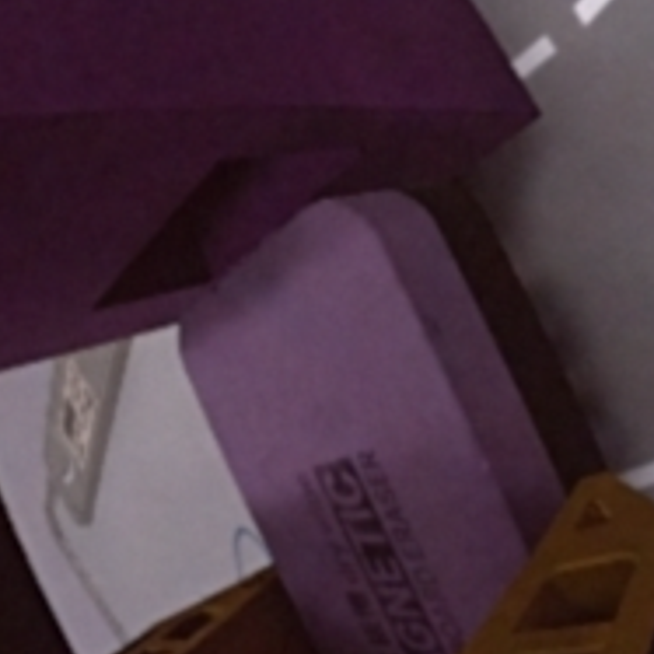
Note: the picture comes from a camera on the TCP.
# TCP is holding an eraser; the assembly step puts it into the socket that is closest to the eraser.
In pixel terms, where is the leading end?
(299, 242)
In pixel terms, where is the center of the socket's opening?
(214, 236)
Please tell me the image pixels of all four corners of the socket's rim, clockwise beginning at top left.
(221, 158), (369, 148), (211, 283), (89, 311)
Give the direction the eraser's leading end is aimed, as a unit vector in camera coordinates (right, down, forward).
[-0.42, -0.89, 0.18]
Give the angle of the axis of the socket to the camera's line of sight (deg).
73
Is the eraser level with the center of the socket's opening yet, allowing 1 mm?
No
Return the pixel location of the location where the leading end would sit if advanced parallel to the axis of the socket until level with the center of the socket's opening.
(281, 202)
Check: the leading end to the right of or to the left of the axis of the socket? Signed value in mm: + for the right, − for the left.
+12.2
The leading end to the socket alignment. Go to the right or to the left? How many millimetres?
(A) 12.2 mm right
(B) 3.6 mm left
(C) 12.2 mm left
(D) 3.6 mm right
C
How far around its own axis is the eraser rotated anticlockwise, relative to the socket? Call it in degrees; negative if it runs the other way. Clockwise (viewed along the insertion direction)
-2
